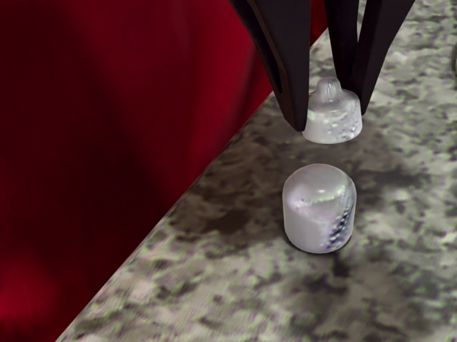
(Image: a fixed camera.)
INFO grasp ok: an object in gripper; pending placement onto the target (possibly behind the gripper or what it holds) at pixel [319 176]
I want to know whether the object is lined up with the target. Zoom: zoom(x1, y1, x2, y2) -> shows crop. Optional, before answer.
zoom(250, 40, 430, 220)
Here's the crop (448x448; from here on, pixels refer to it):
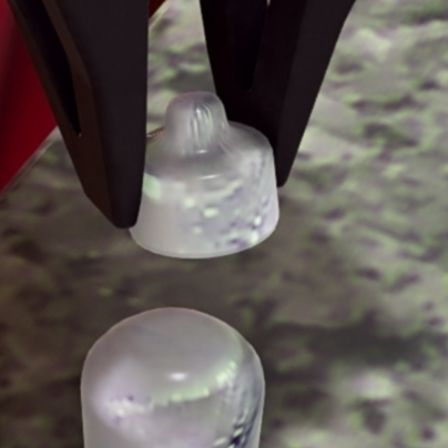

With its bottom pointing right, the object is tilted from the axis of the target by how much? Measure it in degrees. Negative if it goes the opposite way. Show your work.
Bottom at (203, 226)
20 mm back along its center line: (194, 105)
If it were straight, that would be at (207, 119)
The difference has a component of 13.3 px left
At about 6.84 px/mm, that's 13.3 / 6.84 = 1.9 mm
Its rear end leans asin(1.9 / 20) = 5° that way, so its bottom points right
Final answer: 5

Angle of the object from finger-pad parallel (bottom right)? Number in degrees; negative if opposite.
0

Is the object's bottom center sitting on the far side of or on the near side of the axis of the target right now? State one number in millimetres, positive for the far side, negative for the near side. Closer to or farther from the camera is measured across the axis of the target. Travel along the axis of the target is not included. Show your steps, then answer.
Bottom at (203, 226), target at (173, 339)
Gap along the axis ≈ 23.2 mm
Pushed straight on, it lands at (199, 340)
Its miss has a component of 0.4 px to the near side
Scale that way ≈ 4.18 px/mm
Offset = 0.4 / 4.18 = 0.1 mm
Final answer: -0.1

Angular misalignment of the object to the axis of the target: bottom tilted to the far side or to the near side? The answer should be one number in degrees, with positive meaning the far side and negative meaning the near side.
-12

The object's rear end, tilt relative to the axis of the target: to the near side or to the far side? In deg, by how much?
12° to the far side

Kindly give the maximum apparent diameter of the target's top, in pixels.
107

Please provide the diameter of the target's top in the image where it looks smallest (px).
70

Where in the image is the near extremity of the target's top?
(172, 375)
